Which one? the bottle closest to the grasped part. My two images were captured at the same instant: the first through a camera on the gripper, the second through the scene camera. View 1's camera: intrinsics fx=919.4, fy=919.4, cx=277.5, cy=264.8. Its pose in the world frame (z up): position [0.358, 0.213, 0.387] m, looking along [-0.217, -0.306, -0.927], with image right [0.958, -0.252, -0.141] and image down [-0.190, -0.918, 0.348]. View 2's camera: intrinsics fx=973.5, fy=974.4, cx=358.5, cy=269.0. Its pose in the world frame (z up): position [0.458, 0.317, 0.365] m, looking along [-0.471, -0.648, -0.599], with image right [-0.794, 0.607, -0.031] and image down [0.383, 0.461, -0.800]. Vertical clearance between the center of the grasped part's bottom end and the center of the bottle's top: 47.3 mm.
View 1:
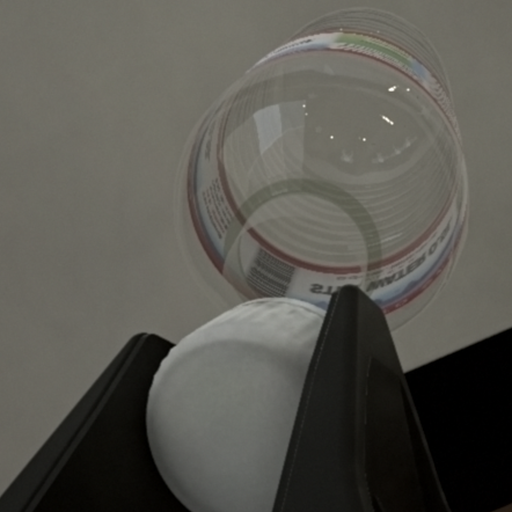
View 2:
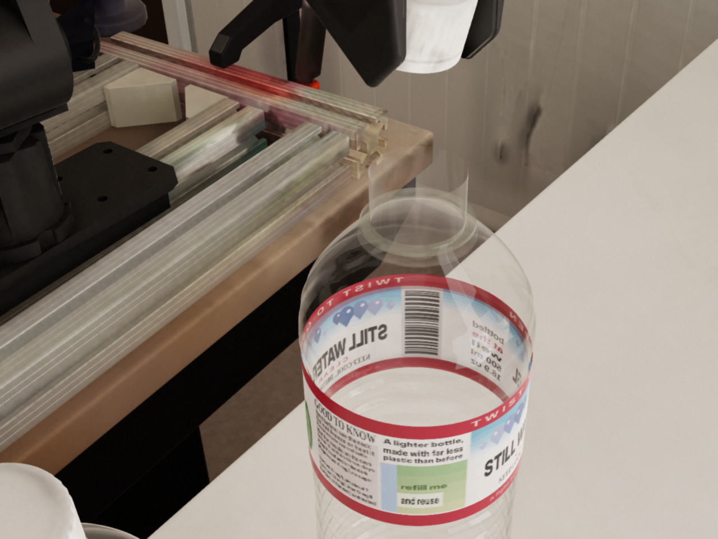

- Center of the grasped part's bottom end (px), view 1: [281, 398]
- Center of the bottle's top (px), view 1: [301, 257]
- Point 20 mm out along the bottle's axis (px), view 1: [287, 298]
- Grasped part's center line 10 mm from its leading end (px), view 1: [256, 421]
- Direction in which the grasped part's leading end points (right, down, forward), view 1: [0.32, -0.16, 0.93]
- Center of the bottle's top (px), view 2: [417, 217]
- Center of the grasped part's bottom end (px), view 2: [400, 37]
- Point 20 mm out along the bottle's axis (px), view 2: [418, 148]
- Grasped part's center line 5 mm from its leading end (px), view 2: [406, 18]
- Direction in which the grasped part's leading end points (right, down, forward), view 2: [-0.21, 0.72, 0.66]
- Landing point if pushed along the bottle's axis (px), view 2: [401, 213]
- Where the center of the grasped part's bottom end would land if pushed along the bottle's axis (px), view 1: [316, 276]
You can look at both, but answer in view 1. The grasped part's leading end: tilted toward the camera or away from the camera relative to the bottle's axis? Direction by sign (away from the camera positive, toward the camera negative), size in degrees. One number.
7
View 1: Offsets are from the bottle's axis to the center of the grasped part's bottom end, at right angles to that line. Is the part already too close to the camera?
No
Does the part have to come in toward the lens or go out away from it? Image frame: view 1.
in
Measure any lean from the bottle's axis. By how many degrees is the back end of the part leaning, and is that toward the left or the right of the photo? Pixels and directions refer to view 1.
13°, toward the left.
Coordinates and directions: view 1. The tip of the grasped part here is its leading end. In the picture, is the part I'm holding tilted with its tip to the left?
No
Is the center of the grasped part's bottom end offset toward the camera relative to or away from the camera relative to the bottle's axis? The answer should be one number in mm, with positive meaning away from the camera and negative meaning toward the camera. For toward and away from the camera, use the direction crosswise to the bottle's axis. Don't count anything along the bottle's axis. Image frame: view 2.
2.1
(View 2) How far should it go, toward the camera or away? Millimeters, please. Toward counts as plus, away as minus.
+2.1 mm
